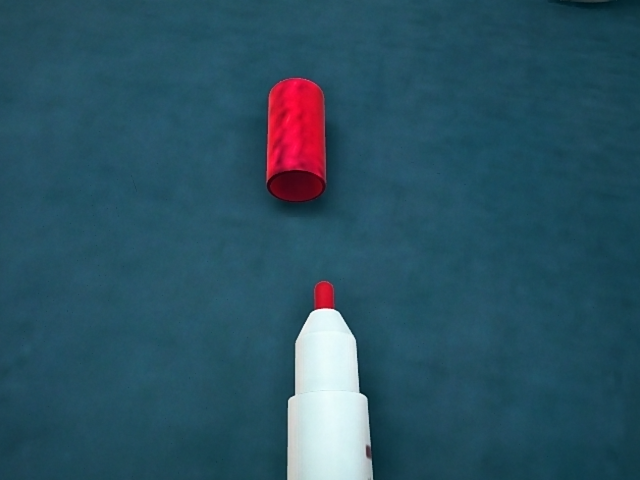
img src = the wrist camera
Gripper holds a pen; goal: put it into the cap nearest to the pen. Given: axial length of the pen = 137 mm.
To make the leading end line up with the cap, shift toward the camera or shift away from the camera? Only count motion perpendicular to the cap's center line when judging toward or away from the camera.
away
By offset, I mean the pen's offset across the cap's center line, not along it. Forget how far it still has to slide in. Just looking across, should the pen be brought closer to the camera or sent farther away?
farther away
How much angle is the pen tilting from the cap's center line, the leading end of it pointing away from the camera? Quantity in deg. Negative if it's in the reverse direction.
5
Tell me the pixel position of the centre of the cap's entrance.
[296, 187]
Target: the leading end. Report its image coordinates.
[323, 283]
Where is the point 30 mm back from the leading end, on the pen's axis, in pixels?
[328, 434]
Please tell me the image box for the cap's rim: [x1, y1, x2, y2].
[270, 172, 322, 201]
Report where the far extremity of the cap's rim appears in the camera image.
[297, 201]
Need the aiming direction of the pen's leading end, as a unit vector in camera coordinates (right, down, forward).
[-0.03, -0.85, 0.53]
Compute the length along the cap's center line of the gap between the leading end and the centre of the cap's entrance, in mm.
31.8 mm
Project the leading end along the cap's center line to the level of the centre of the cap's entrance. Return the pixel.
[320, 159]
